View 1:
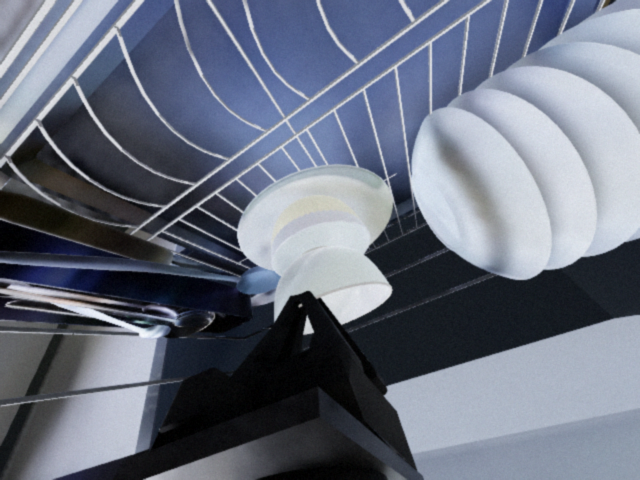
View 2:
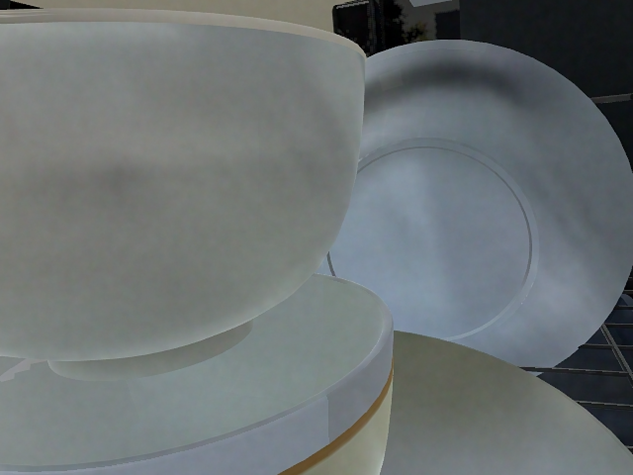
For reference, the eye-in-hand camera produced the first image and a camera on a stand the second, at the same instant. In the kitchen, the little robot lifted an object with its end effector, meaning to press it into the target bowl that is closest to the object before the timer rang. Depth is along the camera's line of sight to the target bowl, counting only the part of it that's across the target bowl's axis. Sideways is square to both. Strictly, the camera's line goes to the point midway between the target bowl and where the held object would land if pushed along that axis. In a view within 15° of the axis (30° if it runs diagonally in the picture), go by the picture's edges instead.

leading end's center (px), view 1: [317, 259]
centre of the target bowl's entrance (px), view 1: [322, 255]
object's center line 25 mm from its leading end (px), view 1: [324, 278]
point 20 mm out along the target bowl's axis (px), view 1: [327, 270]
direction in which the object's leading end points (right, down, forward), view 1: [-0.29, -0.77, 0.57]
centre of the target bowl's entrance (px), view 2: [178, 331]
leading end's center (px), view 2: [157, 335]
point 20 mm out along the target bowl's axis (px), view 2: [166, 259]
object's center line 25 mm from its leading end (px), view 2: [142, 238]
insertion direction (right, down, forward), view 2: [0.10, 0.97, 0.21]
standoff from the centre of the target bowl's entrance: 2.2 mm
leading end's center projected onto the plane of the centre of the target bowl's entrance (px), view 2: [158, 343]
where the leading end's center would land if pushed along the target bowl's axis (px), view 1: [316, 257]
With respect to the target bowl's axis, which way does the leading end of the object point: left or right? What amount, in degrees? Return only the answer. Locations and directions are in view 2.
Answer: 1° left
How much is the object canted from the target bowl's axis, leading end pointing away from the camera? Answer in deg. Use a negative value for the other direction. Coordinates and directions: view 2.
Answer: -1
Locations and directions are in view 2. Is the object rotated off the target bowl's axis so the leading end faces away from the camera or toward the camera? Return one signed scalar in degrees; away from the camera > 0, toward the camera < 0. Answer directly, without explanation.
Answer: -1
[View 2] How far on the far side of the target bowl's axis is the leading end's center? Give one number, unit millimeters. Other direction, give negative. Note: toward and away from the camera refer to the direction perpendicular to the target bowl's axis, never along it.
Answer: -4.8
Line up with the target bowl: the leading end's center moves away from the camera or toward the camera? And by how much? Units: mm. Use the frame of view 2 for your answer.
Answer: 4.8 mm away
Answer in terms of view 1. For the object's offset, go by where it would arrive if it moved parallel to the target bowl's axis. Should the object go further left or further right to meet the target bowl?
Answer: right
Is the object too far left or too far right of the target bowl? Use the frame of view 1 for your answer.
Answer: left
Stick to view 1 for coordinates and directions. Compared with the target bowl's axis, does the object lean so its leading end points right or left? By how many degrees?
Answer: 2° left
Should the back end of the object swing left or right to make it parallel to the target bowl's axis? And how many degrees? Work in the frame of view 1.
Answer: 2° left
